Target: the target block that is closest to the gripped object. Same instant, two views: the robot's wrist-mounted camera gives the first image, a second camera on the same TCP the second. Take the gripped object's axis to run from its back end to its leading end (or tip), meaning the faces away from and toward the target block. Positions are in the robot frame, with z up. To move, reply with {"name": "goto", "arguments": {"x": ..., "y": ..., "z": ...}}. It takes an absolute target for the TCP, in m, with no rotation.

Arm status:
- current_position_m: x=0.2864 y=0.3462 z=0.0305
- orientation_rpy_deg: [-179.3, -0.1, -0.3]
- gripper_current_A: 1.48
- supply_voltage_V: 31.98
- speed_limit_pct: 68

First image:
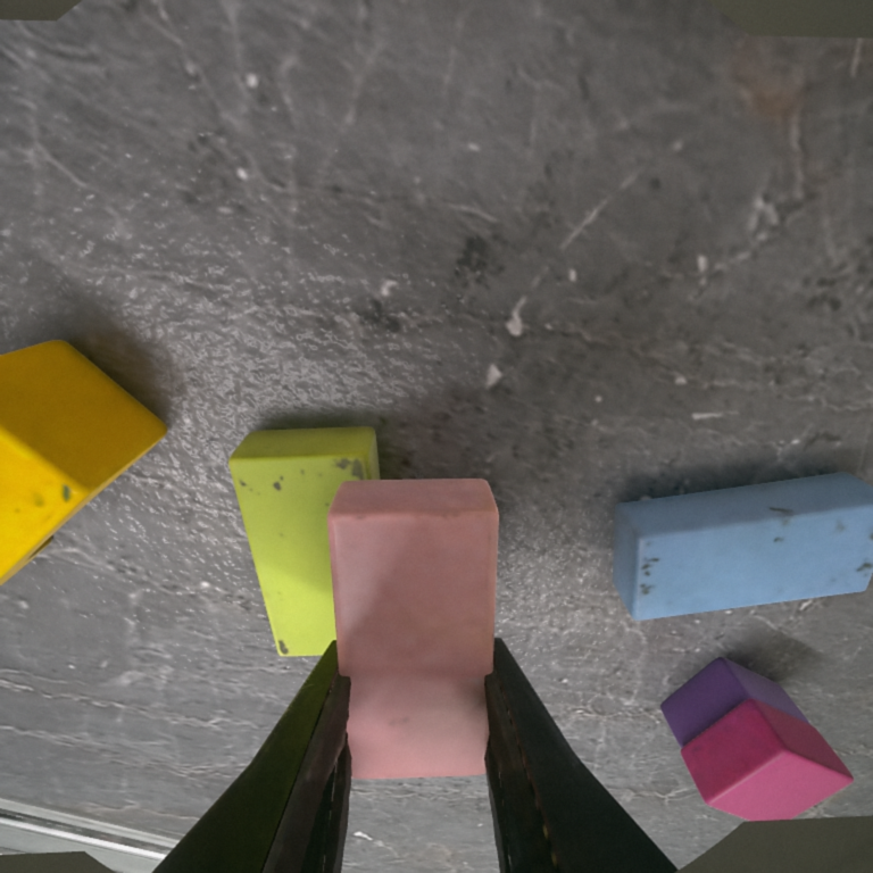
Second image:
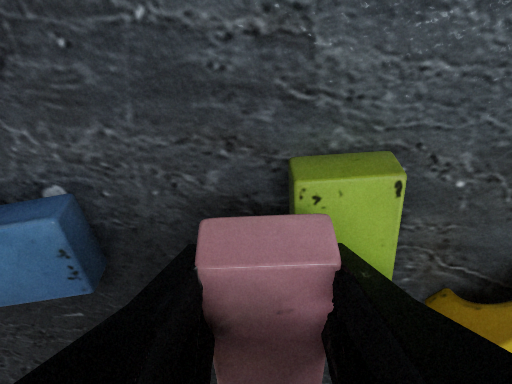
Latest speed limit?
68%
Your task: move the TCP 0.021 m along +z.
{"name": "goto", "arguments": {"x": 0.2864, "y": 0.3462, "z": 0.0515}}
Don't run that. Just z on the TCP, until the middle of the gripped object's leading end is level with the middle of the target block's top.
{"name": "goto", "arguments": {"x": 0.2864, "y": 0.3462, "z": 0.0194}}
